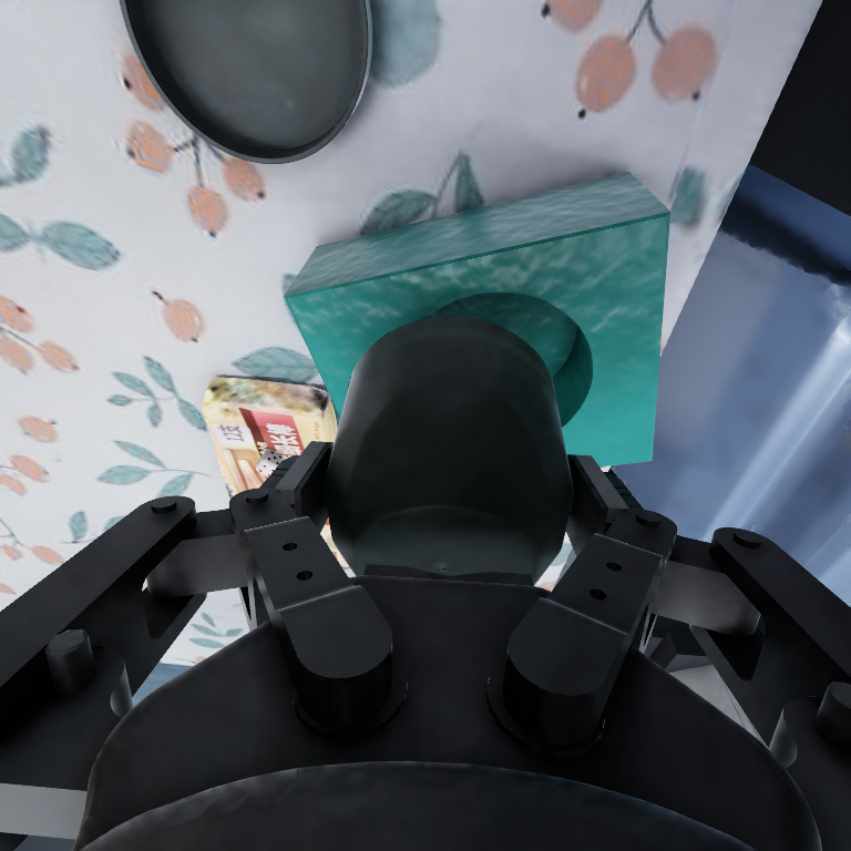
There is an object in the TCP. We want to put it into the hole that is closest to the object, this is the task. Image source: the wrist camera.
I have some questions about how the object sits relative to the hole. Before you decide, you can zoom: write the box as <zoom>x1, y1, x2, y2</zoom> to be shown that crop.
<zoom>210, 190, 700, 680</zoom>
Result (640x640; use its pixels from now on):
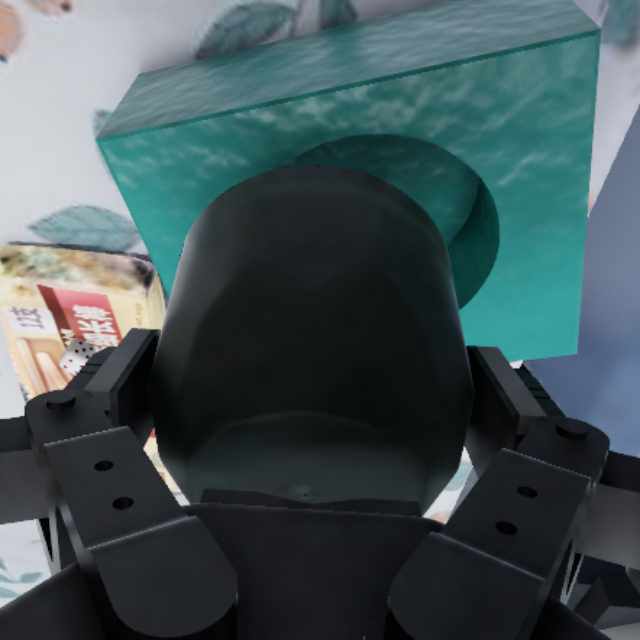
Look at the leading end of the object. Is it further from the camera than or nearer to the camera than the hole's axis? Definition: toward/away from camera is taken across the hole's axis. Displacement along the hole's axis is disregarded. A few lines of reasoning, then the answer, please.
Leading end at (312, 291), hole at (369, 251)
Gap along the axis ≈ 30.2 mm
Pushed straight in, it lands at (315, 232)
Its miss has a component of 20.2 px nearer to the camera
Scale that way ≈ 2.56 px/mm
Offset = 20.2 / 2.56 = 7.9 mm
Answer: nearer
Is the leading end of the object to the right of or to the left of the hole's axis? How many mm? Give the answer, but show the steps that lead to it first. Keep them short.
Leading end at (312, 291), hole at (369, 251)
Gap along the axis ≈ 30.2 mm
Pushed straight in, it lands at (315, 232)
Its miss has a component of 53.7 px to the left
Scale that way ≈ 3.12 px/mm
Offset = 53.7 / 3.12 = 17.2 mm
Answer: left, 17.2 mm
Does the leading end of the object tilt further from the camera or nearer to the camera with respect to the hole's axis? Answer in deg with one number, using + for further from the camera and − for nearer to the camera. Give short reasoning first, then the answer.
If it were straight, the object would be seen about 39° from end-on
It's seen about 36° from end-on
Its rear end leans 39 - 36 = 3° nearer to the camera, so its leading end points further from the camera
Answer: +3
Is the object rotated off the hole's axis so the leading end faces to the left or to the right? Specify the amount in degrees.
left, 1 degree
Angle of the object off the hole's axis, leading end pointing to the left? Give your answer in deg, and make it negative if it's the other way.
+1
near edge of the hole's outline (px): (372, 133)
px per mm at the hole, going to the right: 3.1
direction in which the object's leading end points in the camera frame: [0.06, -0.61, 0.79]
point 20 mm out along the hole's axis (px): (372, 289)
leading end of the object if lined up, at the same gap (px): (373, 311)
